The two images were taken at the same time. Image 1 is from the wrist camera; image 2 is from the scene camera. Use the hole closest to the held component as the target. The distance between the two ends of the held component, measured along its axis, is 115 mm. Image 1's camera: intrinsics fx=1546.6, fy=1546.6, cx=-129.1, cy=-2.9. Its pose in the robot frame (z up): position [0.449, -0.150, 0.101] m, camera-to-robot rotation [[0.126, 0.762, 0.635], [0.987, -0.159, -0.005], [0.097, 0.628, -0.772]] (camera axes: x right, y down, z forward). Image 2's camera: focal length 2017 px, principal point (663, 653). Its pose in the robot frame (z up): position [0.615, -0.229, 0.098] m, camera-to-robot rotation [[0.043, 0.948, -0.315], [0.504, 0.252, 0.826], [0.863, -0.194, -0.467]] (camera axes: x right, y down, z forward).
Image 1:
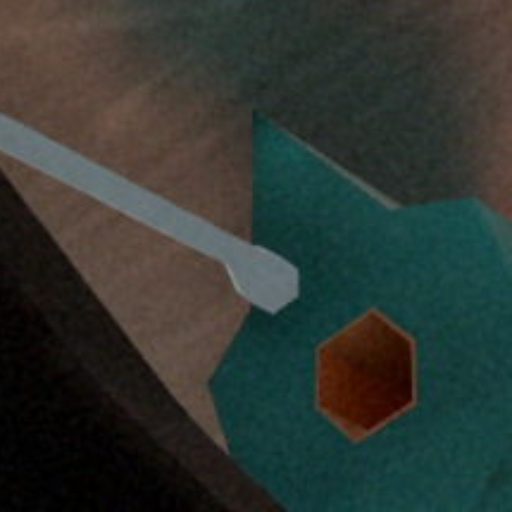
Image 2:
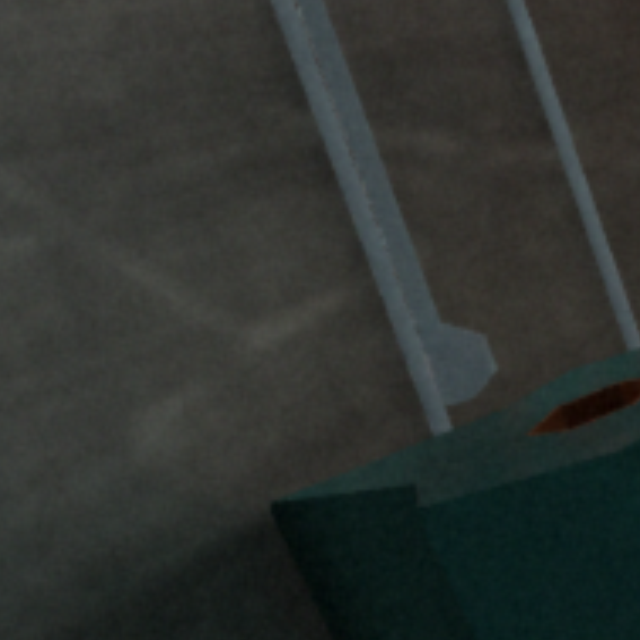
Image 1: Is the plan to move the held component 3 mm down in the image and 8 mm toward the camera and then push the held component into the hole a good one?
No. Tilt the held component's rear end 4° away from the camera, pivoting on its leading end. Then make that move, and slide it straight in.
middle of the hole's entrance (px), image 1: (364, 374)
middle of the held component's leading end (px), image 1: (286, 290)
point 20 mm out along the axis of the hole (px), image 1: (192, 279)
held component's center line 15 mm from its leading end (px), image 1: (165, 228)
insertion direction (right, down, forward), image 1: [0.76, 0.45, 0.46]
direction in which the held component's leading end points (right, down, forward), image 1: [0.75, 0.41, 0.52]
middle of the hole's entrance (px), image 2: (594, 405)
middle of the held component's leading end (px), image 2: (472, 396)
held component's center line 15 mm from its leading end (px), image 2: (398, 194)
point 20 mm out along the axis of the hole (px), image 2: (481, 137)
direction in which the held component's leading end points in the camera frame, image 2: [0.31, 0.88, 0.36]
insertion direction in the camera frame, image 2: [0.37, 0.87, 0.33]
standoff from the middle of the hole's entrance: 4 mm
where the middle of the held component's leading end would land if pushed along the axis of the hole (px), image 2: (492, 441)
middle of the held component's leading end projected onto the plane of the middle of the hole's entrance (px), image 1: (314, 306)
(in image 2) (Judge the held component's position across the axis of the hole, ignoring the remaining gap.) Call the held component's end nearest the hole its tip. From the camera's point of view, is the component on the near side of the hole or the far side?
The far side.
